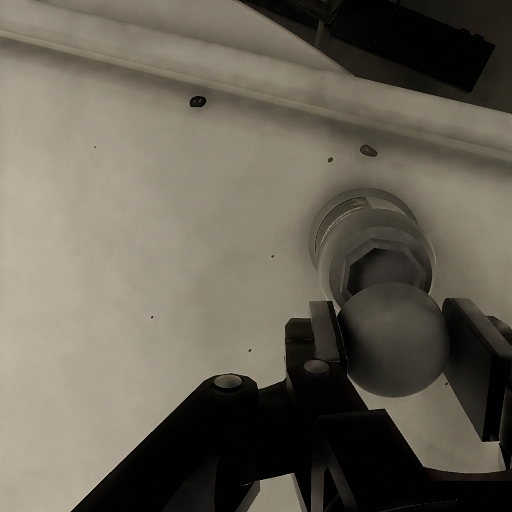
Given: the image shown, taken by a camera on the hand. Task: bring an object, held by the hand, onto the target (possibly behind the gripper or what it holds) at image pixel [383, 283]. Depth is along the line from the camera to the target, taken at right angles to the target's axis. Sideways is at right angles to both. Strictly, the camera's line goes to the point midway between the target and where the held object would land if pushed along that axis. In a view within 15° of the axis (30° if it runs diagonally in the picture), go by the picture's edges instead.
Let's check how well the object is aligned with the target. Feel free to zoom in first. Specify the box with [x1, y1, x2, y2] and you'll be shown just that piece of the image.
[252, 170, 512, 430]
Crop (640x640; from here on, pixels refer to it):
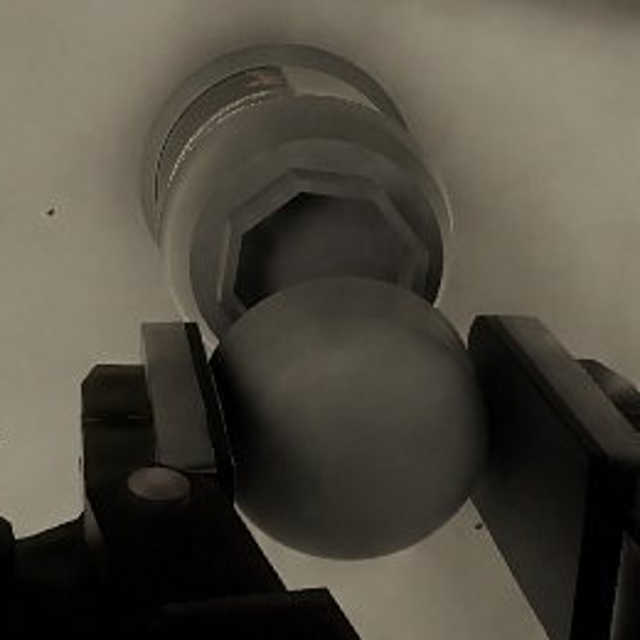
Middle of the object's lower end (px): [336, 405]
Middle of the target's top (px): [323, 280]
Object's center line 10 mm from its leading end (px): [354, 446]
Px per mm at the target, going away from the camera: 8.2
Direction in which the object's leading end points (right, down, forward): [0.02, -0.32, 0.95]
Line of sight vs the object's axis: 28 degrees
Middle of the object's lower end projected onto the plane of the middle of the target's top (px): [325, 376]
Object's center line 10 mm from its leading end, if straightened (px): [348, 436]

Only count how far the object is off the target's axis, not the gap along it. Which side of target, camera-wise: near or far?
Far.

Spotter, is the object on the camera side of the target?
No

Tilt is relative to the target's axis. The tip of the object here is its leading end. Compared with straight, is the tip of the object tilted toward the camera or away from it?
The tip is tilted 8° toward the camera.

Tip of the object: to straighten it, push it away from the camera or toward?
Away
